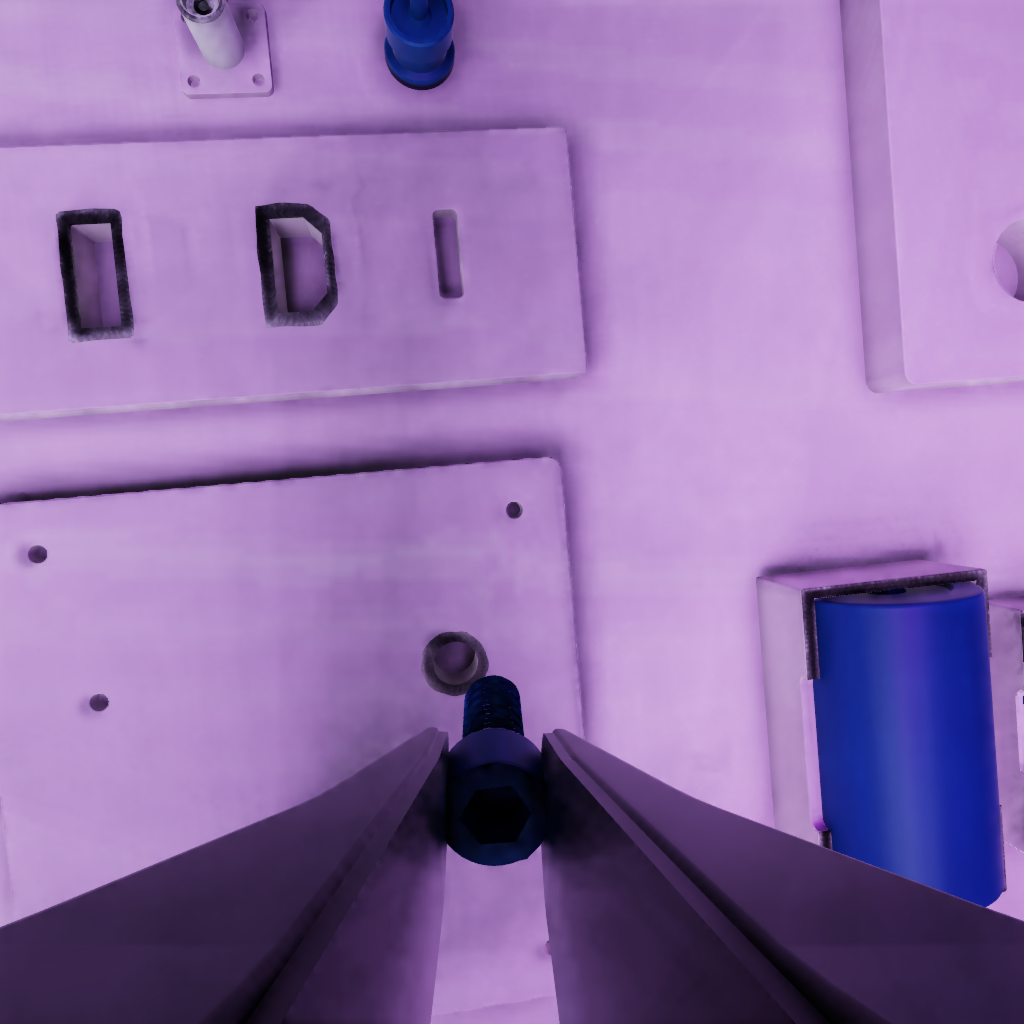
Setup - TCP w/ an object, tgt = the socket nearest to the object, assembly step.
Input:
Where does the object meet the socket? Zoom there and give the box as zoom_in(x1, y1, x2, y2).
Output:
zoom_in(320, 580, 610, 870)
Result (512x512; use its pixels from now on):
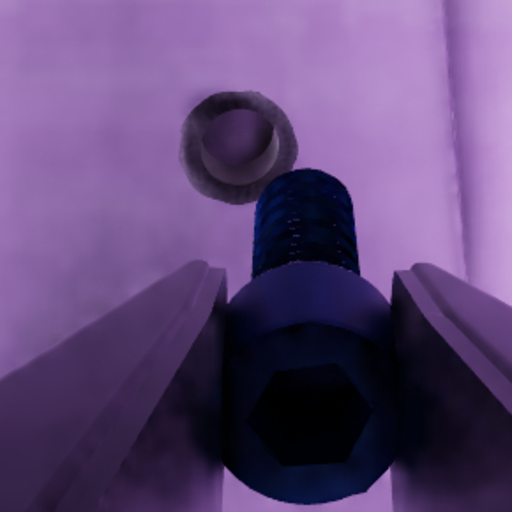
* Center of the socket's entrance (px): x=240, y=147
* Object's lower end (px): x=304, y=212
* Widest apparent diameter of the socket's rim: 79 px
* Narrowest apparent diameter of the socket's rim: 77 px
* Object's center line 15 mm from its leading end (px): x=306, y=305
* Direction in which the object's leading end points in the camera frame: [-0.04, -0.19, 0.98]
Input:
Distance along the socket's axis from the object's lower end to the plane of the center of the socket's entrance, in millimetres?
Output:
Can't tell exactly when looking along the axis: about 33 to 49 mm. A side view would help.
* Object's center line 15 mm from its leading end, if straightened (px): x=322, y=271
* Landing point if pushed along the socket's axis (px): x=273, y=111
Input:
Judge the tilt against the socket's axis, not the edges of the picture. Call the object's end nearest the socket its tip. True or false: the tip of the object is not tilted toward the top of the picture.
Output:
False
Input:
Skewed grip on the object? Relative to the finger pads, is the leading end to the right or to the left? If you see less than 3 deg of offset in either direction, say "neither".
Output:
neither
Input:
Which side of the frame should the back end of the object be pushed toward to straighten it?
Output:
Right
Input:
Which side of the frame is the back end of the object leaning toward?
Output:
Left
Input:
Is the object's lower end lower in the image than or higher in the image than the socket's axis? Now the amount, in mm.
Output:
4.0 mm higher
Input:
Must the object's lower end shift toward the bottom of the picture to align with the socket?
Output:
Yes
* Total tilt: 10.5 deg
